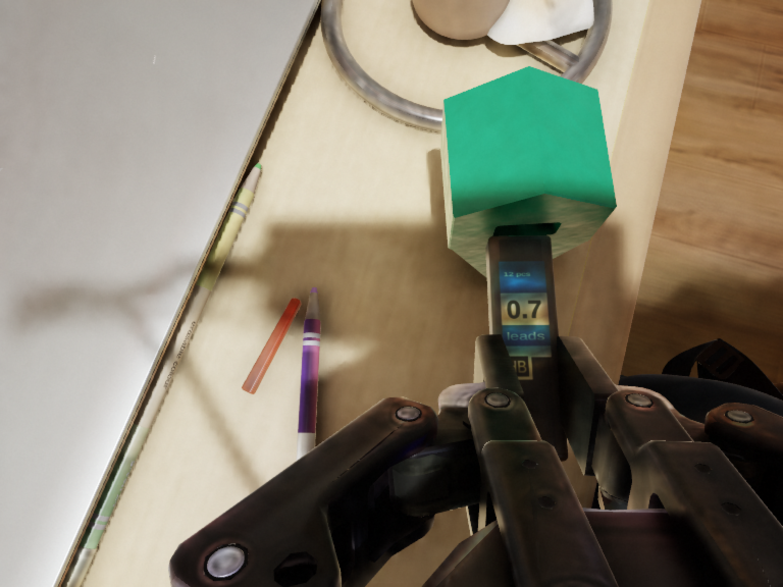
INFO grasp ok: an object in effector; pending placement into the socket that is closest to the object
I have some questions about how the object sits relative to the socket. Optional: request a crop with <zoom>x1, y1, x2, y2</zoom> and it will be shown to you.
<zoom>340, 170, 640, 470</zoom>
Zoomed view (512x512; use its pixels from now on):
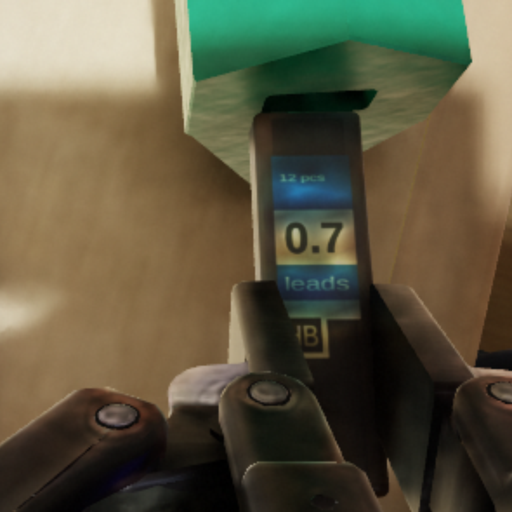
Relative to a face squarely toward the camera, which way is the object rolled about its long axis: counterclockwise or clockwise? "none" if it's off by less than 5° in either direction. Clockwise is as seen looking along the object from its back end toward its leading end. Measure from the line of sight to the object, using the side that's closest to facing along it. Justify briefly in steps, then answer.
Across its leading end, its midline runs from (250, 119) to (355, 118)
Square to the camera, that would run from (250, 123) to (356, 114)
So it's rolled about 11° clockwise
So: clockwise
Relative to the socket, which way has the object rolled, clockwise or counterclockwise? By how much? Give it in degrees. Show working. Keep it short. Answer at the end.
Across its leading end, its midline runs from (250, 119) to (355, 118)
Matched to the socket, that would run from (250, 119) to (355, 118)
So it's rolled about 0°
So: 0°
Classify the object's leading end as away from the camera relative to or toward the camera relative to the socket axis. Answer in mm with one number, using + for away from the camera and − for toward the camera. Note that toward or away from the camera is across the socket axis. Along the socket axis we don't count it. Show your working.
Leading end at (302, 119), socket at (317, 102)
Gap along the axis ≈ 2.5 mm
Pushed straight in, it lands at (301, 106)
Its miss has a component of 1.1 px away from the camera
Scale that way ≈ 1.93 px/mm
Offset = 1.1 / 1.93 = 0.6 mm
So: 0.6
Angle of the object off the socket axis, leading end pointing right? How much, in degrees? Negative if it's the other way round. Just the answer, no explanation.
2
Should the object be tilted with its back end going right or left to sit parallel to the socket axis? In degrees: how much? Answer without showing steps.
right, 2°
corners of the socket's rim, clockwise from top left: (266, 95), (379, 88), (366, 109), (259, 116)
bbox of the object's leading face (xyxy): [247, 108, 361, 128]
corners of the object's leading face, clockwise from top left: (253, 110), (361, 108), (349, 127), (247, 128)
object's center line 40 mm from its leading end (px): (316, 340)
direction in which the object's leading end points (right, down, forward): [0.00, -0.96, 0.27]
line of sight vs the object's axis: 69°
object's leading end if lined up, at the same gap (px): (319, 115)
